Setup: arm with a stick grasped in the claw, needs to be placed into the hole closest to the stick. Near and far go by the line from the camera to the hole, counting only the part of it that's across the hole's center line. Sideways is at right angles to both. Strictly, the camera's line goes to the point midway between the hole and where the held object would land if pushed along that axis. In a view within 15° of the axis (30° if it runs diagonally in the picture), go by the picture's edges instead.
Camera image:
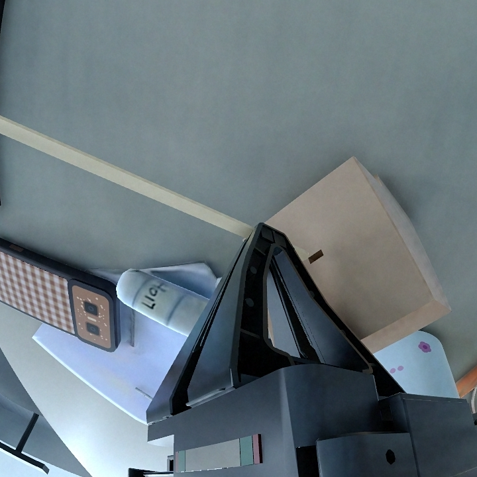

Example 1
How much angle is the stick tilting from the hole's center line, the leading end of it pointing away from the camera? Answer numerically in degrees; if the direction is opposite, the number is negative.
-15
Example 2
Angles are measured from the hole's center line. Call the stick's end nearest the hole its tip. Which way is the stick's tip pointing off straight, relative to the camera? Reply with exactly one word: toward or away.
toward
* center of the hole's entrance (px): (315, 256)
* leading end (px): (307, 257)
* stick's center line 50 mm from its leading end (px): (207, 214)
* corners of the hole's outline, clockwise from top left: (308, 258), (321, 249), (323, 255), (310, 264)
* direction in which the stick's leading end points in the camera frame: [0.75, 0.33, 0.57]
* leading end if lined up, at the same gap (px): (309, 253)
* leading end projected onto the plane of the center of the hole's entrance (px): (313, 260)
